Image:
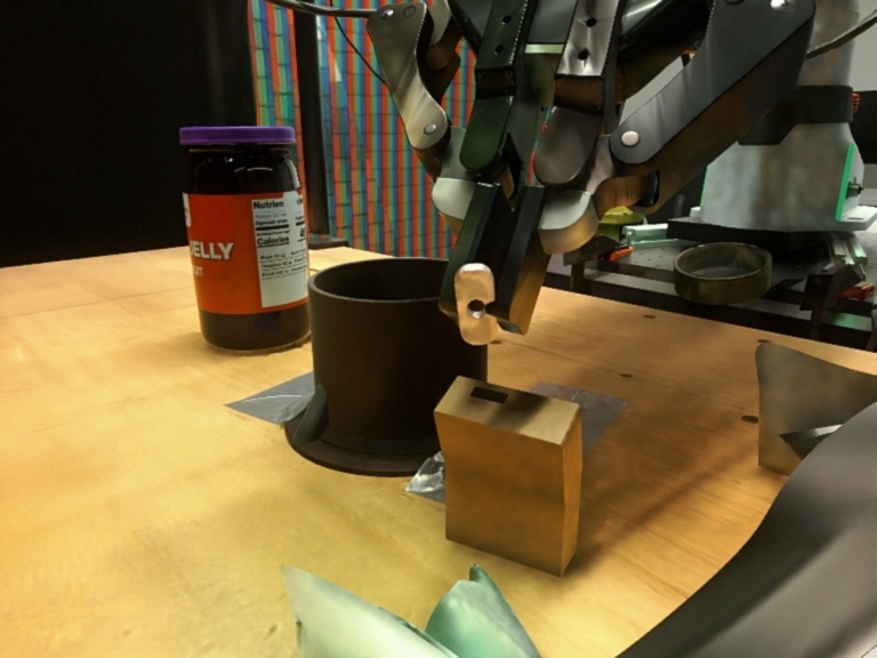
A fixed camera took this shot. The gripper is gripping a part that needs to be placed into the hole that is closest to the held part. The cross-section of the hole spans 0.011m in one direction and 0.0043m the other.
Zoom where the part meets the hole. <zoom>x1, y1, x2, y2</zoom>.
<zoom>350, 230, 590, 470</zoom>
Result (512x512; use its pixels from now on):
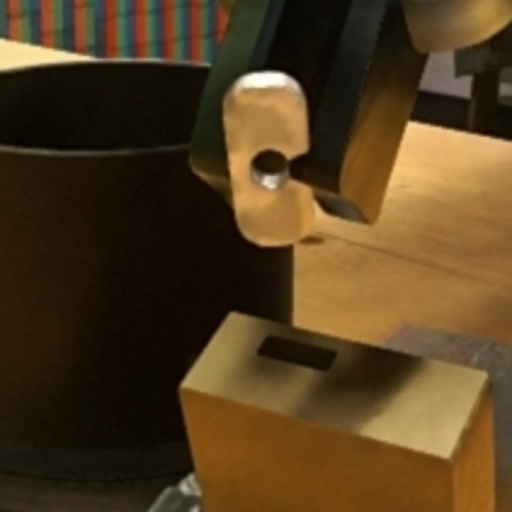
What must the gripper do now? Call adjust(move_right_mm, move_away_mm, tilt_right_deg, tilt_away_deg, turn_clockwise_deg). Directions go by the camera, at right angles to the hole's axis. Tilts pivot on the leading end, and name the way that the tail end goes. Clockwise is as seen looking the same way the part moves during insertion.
adjust(0.3, 0.2, -2, 0, 25)
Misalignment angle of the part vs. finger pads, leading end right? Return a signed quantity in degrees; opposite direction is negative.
0
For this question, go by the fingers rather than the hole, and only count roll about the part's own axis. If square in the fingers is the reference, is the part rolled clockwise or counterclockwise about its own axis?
counterclockwise
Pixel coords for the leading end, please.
[278, 239]
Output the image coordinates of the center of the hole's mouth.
[296, 352]
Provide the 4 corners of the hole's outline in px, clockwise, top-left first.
[267, 334], [339, 351], [327, 372], [254, 354]
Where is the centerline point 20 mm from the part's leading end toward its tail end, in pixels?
[264, 107]
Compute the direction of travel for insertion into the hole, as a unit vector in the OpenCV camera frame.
[0.15, 0.79, 0.59]
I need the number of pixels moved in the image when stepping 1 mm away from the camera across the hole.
5.0
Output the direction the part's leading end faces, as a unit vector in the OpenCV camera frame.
[0.12, 0.80, 0.59]
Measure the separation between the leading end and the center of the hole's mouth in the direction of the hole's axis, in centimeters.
2.02 cm
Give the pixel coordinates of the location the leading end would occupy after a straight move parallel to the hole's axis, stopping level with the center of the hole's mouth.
[294, 354]
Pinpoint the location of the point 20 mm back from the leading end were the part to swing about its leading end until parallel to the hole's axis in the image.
[259, 108]
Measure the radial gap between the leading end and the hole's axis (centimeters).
0.04 cm
